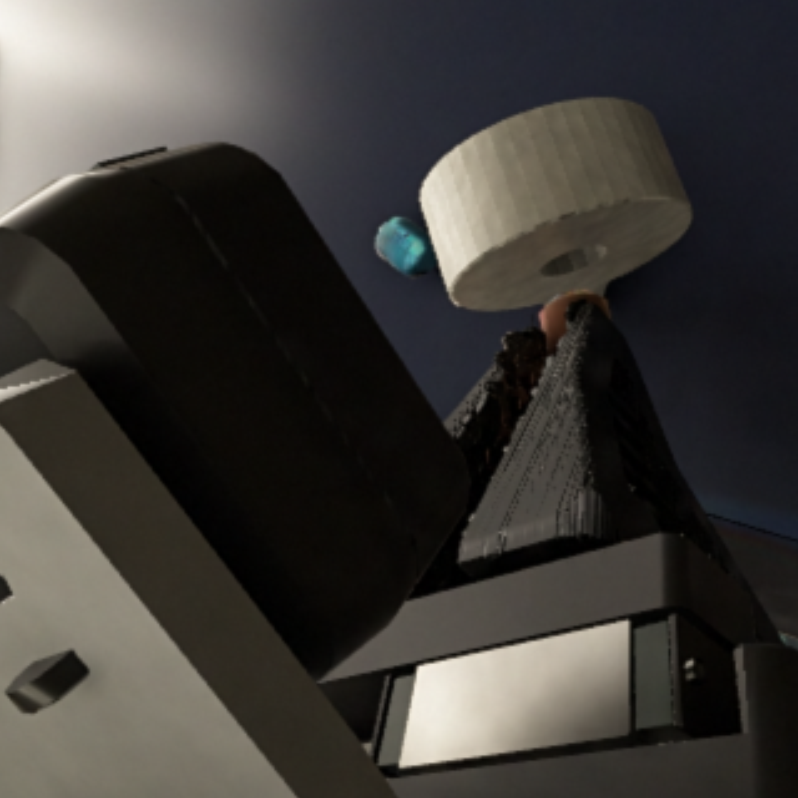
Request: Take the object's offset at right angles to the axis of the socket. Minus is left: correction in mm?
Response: 3.6 mm
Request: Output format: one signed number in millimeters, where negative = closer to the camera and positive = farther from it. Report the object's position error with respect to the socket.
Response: -4.3
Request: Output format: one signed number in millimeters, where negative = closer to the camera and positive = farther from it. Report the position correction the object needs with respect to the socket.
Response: 4.3
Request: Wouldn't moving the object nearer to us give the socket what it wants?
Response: No
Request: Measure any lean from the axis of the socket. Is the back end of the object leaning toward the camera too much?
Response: Yes
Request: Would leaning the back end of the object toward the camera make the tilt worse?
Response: Yes
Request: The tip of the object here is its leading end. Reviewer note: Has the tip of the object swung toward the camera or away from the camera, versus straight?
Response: The tip has swung 9° away from the camera.
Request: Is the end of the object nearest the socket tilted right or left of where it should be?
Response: right
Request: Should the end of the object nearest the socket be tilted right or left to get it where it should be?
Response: left
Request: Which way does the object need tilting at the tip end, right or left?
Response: Left
